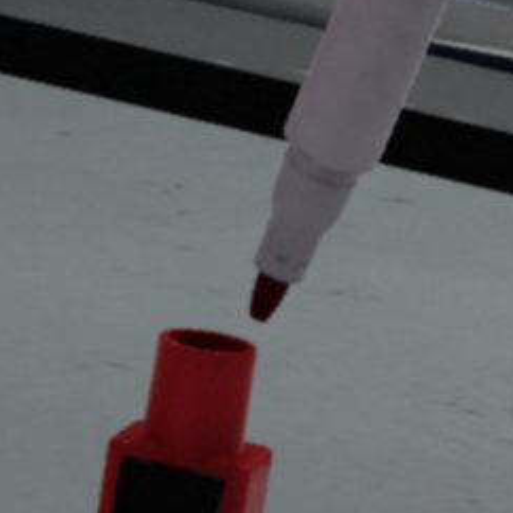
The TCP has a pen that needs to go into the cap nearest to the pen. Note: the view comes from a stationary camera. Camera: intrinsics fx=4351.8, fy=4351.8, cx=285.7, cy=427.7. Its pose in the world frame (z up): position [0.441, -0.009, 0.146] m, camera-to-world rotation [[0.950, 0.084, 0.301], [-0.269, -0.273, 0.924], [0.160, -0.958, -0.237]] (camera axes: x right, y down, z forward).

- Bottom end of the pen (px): (257, 318)
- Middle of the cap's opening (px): (208, 341)
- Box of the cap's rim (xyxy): [169, 330, 247, 352]
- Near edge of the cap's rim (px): (206, 350)
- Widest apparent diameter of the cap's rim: 80 px
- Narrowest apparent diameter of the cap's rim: 18 px
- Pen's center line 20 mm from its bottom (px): (336, 131)
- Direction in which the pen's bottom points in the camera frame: [-0.36, 0.84, 0.41]
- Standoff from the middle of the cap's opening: 2.4 mm
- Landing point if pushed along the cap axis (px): (253, 344)

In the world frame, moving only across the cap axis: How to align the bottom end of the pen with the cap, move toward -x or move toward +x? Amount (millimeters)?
4.5 mm -x

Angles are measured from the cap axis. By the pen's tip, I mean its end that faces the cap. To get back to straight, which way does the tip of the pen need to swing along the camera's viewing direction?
Toward the camera

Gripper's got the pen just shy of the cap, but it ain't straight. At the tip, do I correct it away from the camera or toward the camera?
Toward

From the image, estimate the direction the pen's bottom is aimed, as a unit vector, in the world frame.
[-0.15, 0.24, -0.96]

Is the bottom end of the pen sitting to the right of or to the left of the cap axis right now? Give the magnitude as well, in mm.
4.1 mm right

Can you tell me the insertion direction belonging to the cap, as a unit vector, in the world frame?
[0.00, 0.00, -1.00]

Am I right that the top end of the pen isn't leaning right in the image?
No

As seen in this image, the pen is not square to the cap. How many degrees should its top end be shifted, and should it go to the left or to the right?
13 degrees, to the left
